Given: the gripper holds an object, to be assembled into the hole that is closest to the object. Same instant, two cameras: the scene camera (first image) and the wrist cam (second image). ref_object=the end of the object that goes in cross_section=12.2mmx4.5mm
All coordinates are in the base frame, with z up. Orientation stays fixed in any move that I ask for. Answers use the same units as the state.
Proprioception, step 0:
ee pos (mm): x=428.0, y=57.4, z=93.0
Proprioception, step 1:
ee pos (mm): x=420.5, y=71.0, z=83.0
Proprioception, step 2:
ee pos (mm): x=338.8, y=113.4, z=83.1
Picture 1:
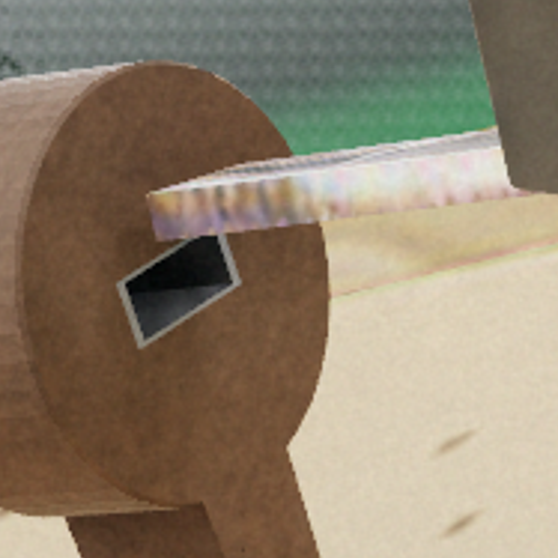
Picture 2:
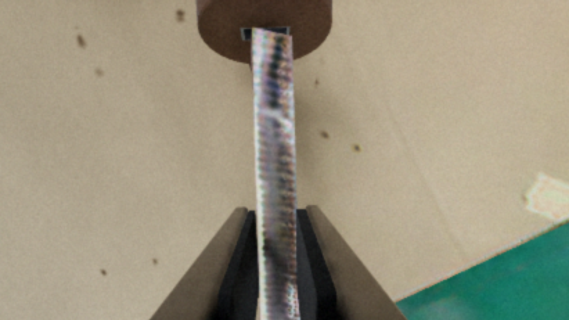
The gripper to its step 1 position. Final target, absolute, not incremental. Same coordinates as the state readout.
x=420.5, y=71.0, z=83.0
